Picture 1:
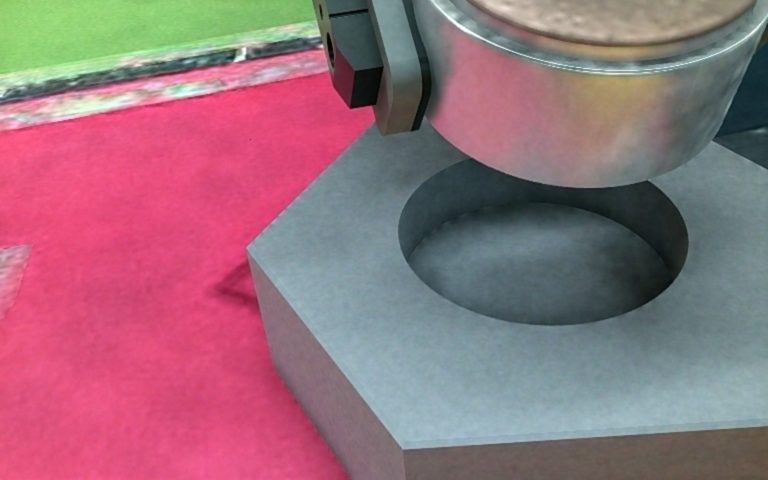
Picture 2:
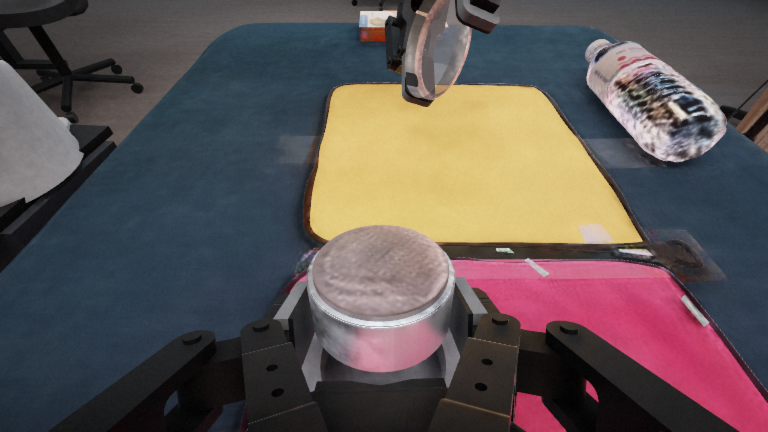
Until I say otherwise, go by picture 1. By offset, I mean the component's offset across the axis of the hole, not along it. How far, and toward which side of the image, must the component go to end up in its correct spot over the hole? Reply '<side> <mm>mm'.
left 2.9mm
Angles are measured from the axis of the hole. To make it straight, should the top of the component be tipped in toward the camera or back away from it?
It should be tipped 12 degrees back away from the camera.
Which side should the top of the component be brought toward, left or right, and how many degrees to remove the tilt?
Left, 6°
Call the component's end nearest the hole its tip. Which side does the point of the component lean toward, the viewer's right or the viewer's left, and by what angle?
The viewer's left, 6°
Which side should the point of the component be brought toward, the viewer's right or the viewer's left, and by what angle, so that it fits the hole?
The viewer's right, 6°
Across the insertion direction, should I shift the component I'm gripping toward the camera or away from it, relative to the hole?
I should shift it away from the camera.
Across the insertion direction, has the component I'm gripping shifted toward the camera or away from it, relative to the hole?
It has shifted toward the camera.
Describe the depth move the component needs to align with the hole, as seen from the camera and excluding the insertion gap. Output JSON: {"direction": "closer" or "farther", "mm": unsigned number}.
{"direction": "farther", "mm": 4.2}
